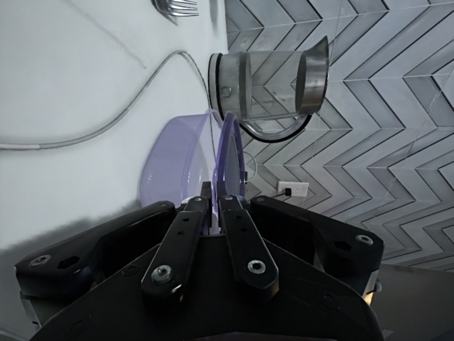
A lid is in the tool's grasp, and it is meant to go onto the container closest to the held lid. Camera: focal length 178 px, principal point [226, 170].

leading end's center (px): [231, 180]
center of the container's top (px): [216, 180]
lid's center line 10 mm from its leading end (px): [238, 180]
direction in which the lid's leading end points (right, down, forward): [-0.98, 0.03, 0.20]
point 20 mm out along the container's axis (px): [230, 180]
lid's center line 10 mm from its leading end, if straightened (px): [238, 181]
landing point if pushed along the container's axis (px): [219, 180]
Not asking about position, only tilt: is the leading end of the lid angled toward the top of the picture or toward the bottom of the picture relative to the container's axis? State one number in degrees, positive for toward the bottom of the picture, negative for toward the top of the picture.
3
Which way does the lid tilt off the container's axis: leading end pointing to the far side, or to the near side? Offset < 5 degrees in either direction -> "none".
none
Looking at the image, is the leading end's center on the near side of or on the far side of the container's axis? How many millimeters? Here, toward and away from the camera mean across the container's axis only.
Unclear from this view: somewhere between 3 mm to the near side and 18 mm to the far side. A closer look or another angle would help.
